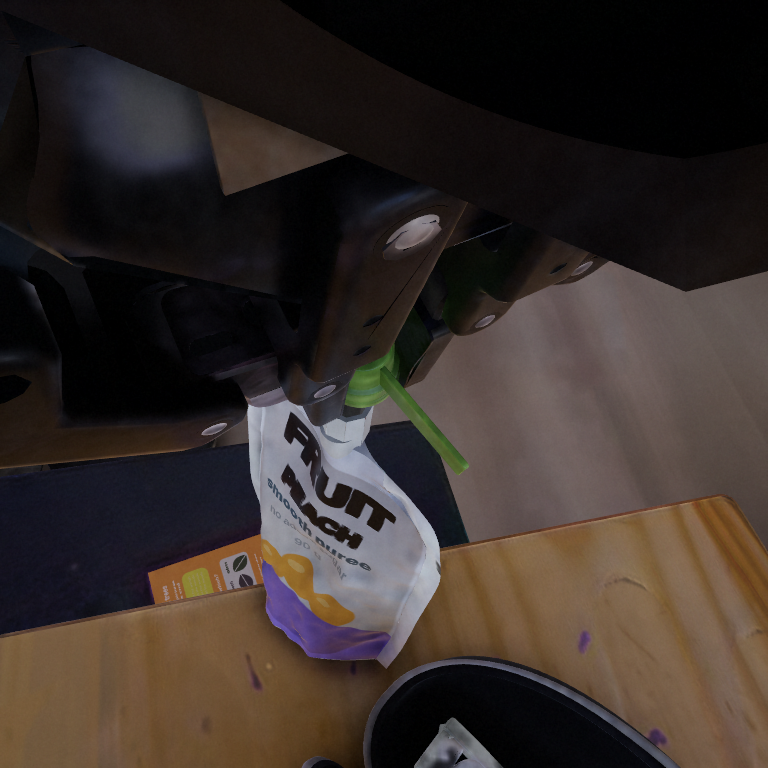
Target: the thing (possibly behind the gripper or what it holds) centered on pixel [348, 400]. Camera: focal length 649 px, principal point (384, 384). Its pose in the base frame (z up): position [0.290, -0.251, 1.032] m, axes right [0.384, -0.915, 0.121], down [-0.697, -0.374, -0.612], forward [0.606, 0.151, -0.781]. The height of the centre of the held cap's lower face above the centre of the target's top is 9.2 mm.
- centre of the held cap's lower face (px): (360, 370)
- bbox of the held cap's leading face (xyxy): [321, 333, 399, 408]
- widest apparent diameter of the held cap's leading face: 78 px
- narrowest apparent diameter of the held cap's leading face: 75 px
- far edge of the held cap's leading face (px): (364, 333)
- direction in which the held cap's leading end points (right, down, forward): [-0.04, 0.27, 0.96]
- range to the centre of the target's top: 15.6 cm
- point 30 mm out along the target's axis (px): (359, 313)
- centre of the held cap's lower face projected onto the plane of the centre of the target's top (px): (356, 394)
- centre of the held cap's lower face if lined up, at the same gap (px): (351, 376)
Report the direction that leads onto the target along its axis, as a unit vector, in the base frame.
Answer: [0.00, 0.00, -1.00]
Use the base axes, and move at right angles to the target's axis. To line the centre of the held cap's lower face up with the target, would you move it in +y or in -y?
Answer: +y
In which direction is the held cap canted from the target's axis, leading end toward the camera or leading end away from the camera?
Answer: away
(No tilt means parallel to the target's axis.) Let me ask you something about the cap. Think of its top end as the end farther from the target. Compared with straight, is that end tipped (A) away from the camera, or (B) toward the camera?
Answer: B
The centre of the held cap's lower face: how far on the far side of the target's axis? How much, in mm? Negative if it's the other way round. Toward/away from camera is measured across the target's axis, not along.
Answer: 2.3
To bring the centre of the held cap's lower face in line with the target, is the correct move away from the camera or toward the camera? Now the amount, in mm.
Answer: toward, 2.3 mm
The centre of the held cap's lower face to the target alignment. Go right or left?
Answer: left
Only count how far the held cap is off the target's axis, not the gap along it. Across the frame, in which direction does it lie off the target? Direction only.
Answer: right
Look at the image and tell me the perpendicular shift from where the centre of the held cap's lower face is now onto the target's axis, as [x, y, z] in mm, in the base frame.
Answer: [-2.8, 1.1, 0.0]
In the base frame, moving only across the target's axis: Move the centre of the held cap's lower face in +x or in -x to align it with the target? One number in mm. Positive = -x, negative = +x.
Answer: 2.8
